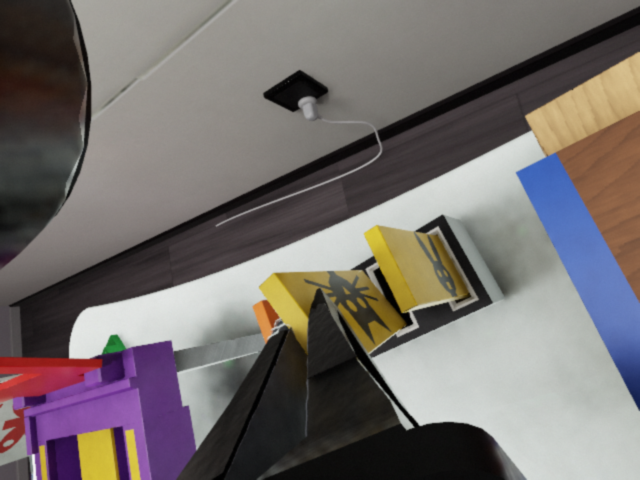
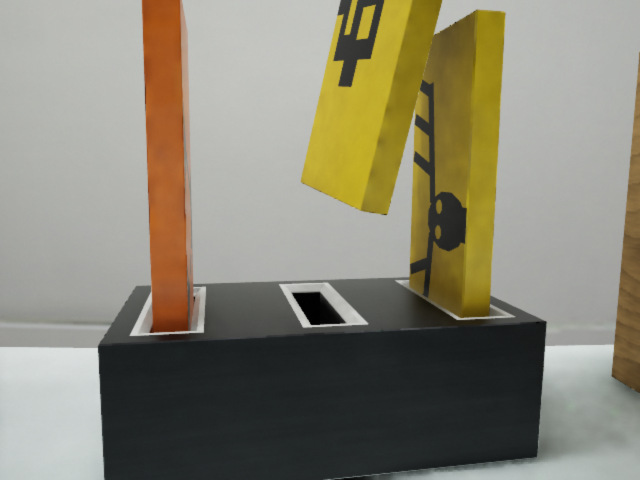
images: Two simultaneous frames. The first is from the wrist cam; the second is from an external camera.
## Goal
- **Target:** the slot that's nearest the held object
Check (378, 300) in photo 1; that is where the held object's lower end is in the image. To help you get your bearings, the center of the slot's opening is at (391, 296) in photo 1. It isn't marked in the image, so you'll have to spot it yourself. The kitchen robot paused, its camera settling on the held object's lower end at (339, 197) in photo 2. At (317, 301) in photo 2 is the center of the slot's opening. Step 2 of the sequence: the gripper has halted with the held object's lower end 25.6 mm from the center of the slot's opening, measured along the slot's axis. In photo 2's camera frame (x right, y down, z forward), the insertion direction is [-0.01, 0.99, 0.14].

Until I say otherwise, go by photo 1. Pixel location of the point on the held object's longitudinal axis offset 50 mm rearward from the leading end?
(347, 311)
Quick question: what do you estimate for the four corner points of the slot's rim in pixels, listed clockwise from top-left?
(369, 270), (383, 261), (415, 325), (398, 332)
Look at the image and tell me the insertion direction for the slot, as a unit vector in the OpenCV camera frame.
[0.57, 0.05, 0.82]
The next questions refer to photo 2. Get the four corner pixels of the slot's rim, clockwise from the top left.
(285, 285), (322, 284), (358, 322), (310, 324)
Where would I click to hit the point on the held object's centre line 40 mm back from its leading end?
(380, 22)
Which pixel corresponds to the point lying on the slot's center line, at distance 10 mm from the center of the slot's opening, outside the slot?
(317, 261)
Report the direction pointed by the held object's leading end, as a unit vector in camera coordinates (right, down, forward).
[-0.22, 0.96, 0.19]
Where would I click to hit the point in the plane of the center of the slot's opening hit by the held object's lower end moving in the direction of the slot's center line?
(337, 303)
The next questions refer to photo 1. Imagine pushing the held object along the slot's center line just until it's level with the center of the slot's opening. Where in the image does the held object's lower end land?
(400, 297)
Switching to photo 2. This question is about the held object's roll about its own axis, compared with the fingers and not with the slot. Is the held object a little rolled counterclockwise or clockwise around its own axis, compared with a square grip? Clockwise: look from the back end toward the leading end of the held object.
Counterclockwise
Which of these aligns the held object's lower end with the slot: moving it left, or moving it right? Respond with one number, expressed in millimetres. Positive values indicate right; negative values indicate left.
-5
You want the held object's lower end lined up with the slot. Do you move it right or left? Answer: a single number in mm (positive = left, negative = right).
5
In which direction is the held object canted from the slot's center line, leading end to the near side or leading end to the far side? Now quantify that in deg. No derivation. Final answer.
Far side, 3°
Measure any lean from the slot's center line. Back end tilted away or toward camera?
toward
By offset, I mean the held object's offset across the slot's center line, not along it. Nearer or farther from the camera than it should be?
nearer
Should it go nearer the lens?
No
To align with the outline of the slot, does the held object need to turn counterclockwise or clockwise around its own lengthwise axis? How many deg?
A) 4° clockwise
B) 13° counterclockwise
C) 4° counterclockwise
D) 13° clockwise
D
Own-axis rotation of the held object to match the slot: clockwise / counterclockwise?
Clockwise
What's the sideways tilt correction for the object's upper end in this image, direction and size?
Left, 12°
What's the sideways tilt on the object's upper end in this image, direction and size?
Right, 12°
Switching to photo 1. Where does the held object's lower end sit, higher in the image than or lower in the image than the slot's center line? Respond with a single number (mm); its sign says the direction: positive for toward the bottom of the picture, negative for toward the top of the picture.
1
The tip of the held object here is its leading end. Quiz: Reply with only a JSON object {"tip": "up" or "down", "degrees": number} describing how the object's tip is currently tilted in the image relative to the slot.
{"tip": "up", "degrees": 2}
